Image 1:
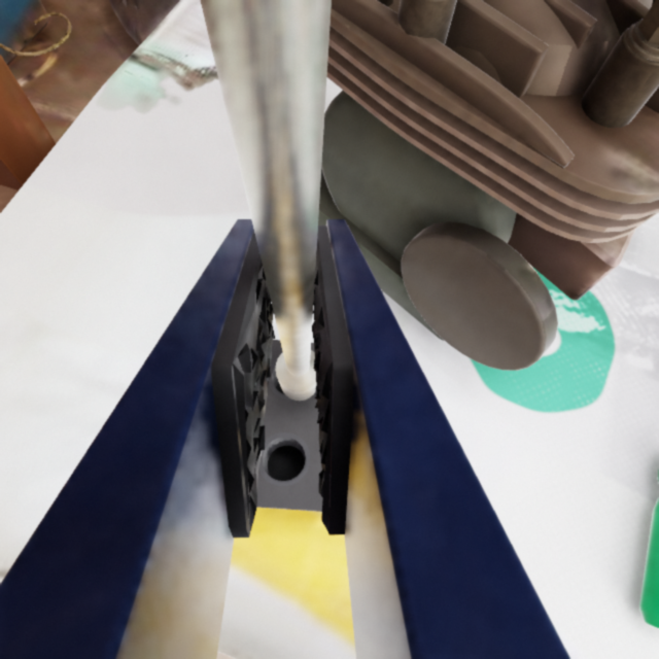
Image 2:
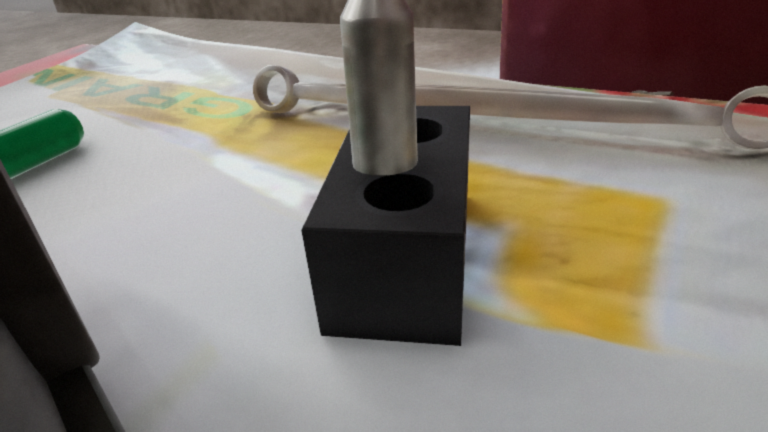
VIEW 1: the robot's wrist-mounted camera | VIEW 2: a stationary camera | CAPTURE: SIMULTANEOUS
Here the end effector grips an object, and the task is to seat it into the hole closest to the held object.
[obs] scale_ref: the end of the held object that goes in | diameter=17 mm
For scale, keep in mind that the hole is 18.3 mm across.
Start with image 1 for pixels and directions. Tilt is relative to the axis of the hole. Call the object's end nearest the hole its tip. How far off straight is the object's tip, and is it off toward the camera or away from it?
7°, away from the camera
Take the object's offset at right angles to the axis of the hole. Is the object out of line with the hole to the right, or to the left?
right
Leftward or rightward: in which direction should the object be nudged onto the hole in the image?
Leftward
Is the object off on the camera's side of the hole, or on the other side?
the camera's side
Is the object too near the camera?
Yes
